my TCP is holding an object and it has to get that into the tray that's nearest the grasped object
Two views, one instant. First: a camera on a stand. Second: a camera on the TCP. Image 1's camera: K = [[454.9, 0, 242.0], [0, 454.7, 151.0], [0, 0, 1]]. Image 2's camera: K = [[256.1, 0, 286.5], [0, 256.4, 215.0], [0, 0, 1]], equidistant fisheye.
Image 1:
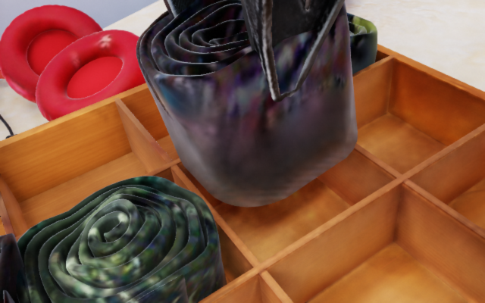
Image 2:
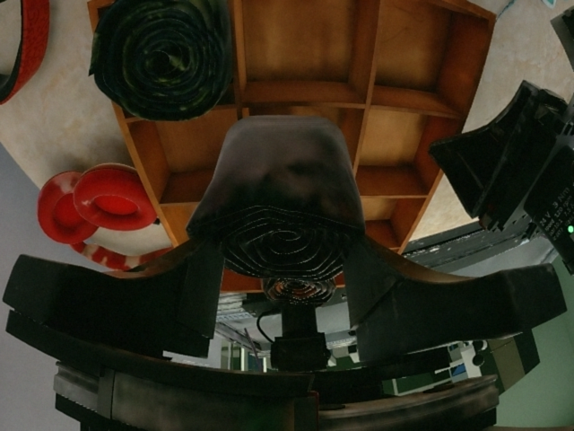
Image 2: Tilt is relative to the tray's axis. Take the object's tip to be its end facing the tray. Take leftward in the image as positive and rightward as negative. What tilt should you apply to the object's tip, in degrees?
5°
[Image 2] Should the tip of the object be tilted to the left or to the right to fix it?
The tip should be tilted to the left.
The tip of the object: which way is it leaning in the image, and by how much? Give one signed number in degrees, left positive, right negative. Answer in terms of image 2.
-5°
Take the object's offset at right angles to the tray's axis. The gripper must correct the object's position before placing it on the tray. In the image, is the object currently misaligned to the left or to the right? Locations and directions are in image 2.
To the left
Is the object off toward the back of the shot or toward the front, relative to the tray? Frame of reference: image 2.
Toward the front
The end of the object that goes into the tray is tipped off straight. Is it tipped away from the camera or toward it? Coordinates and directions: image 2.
toward
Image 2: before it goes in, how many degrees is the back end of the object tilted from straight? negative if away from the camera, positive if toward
-5°
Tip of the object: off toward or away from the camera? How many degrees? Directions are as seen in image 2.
Toward, 5°
